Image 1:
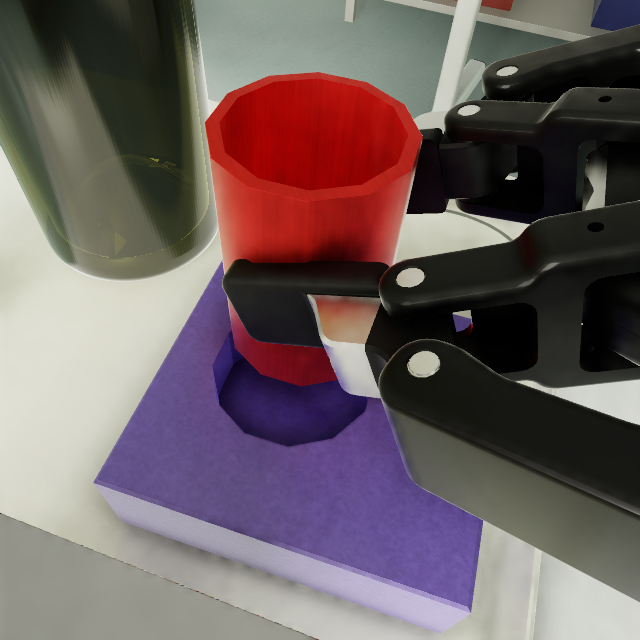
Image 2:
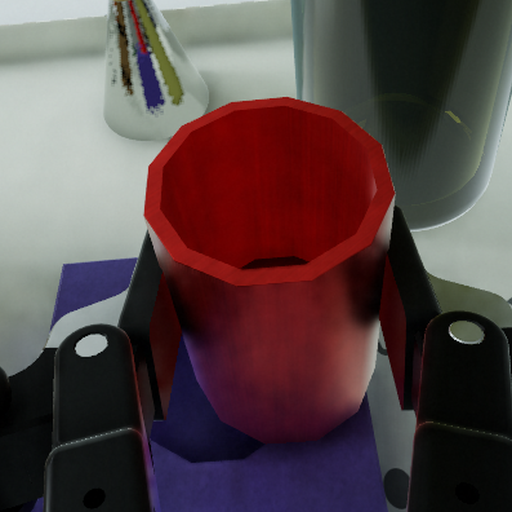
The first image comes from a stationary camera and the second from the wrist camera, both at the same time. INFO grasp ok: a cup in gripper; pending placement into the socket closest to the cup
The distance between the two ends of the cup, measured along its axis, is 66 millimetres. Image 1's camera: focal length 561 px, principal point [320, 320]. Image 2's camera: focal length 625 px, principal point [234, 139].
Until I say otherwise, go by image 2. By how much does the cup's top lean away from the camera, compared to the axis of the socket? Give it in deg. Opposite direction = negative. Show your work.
If it were straight, the cup would be seen about 26° from end-on
It's seen about 27° from end-on
Its top leans 27 - 26 = 1° away from the camera, so its lower end points toward the camera
=> 1
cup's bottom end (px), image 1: [305, 321]
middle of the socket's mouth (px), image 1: [293, 370]
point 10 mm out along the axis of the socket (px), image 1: [294, 350]
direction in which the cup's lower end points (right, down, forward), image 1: [-0.05, 0.61, 0.79]
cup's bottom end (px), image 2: [283, 352]
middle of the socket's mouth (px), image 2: [216, 366]
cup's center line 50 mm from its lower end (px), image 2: [271, 232]
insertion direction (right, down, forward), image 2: [0.11, 0.71, 0.70]
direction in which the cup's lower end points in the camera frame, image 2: [0.10, 0.71, 0.70]
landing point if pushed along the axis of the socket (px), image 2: [283, 353]
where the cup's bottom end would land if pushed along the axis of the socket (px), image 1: [305, 322]
